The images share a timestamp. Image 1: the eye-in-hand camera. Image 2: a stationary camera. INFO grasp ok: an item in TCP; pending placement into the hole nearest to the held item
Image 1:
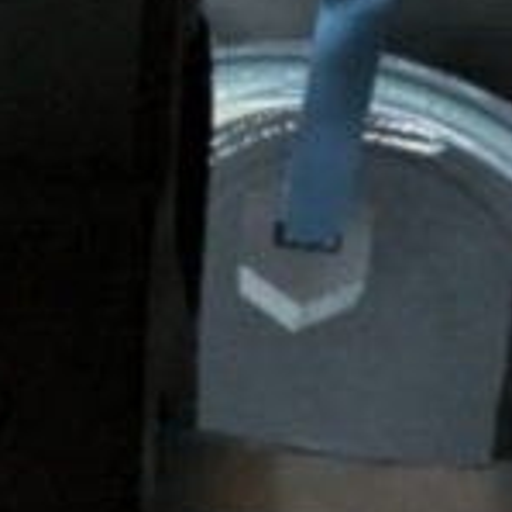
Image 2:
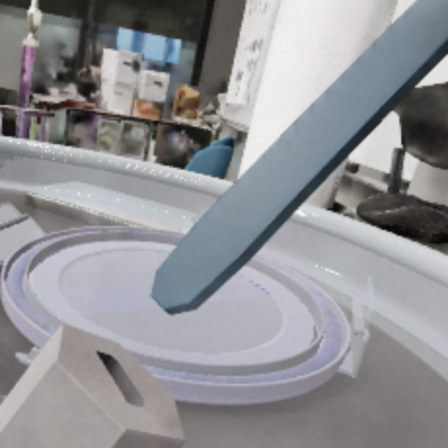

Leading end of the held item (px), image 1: (310, 239)
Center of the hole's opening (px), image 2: (121, 378)
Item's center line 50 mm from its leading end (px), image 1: (330, 110)
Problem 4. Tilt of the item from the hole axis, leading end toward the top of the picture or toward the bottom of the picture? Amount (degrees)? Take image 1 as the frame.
Down, 10 degrees
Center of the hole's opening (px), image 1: (307, 235)
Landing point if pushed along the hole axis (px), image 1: (306, 254)
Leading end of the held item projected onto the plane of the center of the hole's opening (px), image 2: (105, 374)
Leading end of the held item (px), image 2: (160, 305)
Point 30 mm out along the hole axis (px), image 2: (238, 233)
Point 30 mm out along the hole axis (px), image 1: (317, 197)
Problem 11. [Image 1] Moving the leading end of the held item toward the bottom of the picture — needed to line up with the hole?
No
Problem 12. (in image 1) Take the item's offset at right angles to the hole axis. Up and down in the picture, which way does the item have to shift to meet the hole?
Up
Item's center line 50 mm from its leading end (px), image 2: (402, 57)
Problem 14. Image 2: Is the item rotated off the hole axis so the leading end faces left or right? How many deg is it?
Left, 6 degrees
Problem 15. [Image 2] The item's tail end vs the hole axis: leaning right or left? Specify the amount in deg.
Right, 6 degrees
